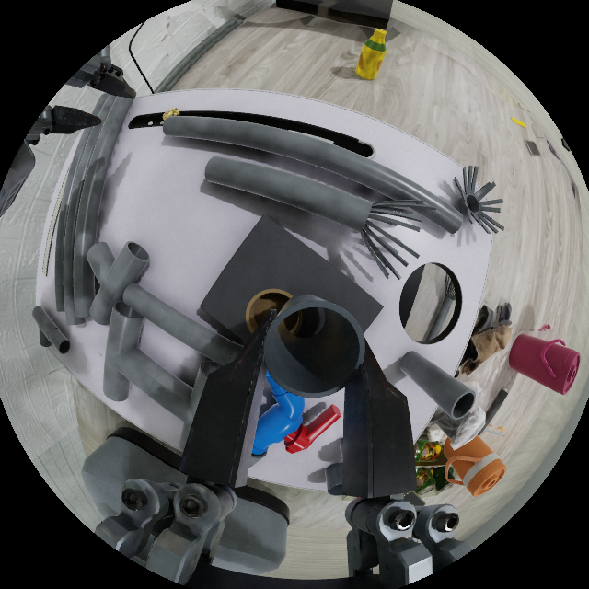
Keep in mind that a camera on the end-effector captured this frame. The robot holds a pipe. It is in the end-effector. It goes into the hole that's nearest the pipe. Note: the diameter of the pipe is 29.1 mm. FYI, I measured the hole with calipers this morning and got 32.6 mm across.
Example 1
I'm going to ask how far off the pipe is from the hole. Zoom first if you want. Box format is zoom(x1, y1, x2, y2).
zoom(200, 240, 380, 420)
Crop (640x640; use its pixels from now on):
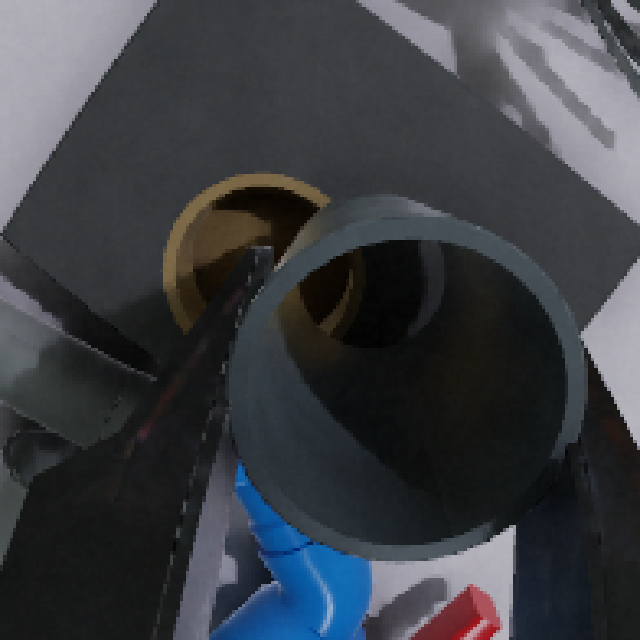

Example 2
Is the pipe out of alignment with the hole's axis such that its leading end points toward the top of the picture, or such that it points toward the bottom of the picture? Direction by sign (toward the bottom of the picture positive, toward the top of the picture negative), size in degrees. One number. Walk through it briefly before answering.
Leading end at (372,276)
50 mm back along its center line: (390,338)
If it were straight, that would be at (386,364)
The difference has a component of 25.9 px toward the top of the picture
At about 8.85 px/mm, that's 25.9 / 8.85 = 2.9 mm
Its tail end leans asin(2.9 / 50) = 3° that way, so its leading end points toward the bottom of the picture
Answer: 3

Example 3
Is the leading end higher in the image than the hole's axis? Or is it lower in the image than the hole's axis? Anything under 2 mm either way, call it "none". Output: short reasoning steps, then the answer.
Leading end at (372,276), hole at (262,275)
Gap along the axis ≈ 7.1 mm
Pushed straight in, it lands at (370,268)
Its miss has a component of 7.6 px toward the top of the picture
Scale that way ≈ 5.42 px/mm
Offset = 7.6 / 5.42 = 1.4 mm
Answer: none

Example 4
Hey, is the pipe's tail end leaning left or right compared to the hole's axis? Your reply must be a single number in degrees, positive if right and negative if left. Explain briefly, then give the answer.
Leading end at (372,276)
50 mm back along its center line: (390,338)
If it were straight, that would be at (386,364)
The difference has a component of 4.0 px right
At about 9.24 px/mm, that's 4.0 / 9.24 = 0.4 mm
Its tail end leans asin(0.4 / 50) = 0° that way
Answer: 0
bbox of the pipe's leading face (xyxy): [287, 191, 455, 358]
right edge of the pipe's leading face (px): (455,275)
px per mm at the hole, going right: 5.4
